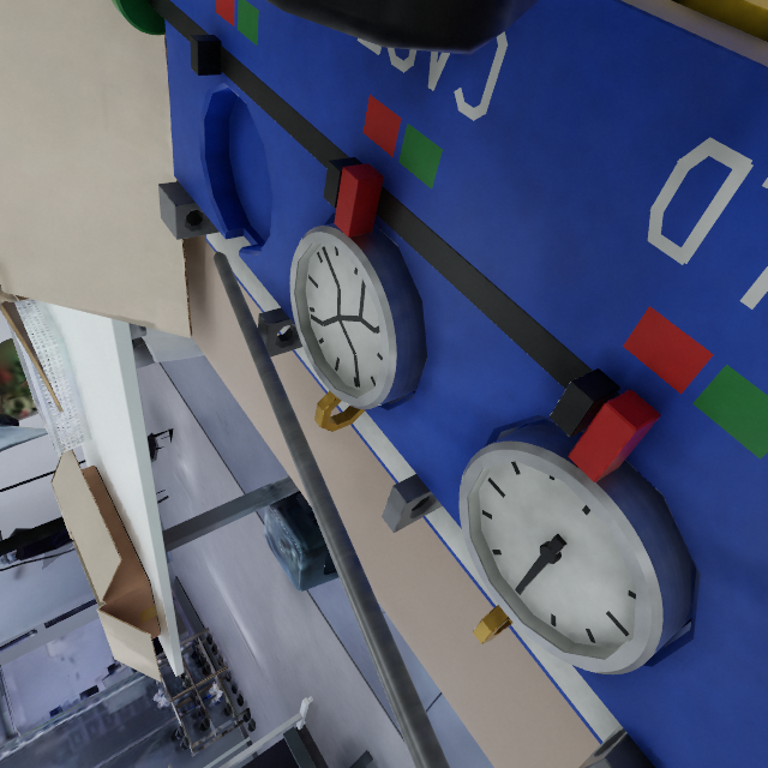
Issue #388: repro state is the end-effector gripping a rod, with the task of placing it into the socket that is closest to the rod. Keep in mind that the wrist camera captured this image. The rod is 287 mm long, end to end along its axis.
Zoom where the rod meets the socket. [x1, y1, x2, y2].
[150, 160, 300, 310]
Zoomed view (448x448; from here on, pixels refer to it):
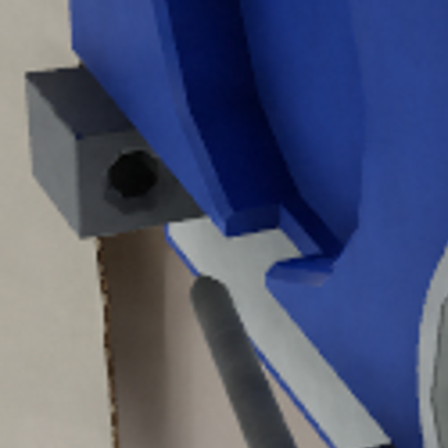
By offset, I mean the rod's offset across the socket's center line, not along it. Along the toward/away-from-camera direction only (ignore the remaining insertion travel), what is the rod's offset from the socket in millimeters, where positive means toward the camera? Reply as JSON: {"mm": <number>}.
{"mm": -8}
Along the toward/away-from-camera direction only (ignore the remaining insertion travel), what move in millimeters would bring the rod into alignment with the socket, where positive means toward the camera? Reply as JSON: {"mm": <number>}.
{"mm": 8}
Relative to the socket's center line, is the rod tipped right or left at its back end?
Left
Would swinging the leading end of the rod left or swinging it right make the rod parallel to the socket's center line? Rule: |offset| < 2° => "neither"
Left
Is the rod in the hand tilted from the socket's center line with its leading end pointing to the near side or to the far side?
Far side
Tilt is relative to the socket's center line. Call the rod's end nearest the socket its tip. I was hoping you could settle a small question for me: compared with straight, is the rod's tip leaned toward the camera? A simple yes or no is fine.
No
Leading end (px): (202,280)
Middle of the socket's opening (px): (138,180)
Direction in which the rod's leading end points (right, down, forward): [-0.38, -0.59, 0.71]
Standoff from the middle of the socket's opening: 12 mm
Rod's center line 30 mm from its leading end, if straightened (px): (311,418)
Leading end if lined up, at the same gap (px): (179,232)
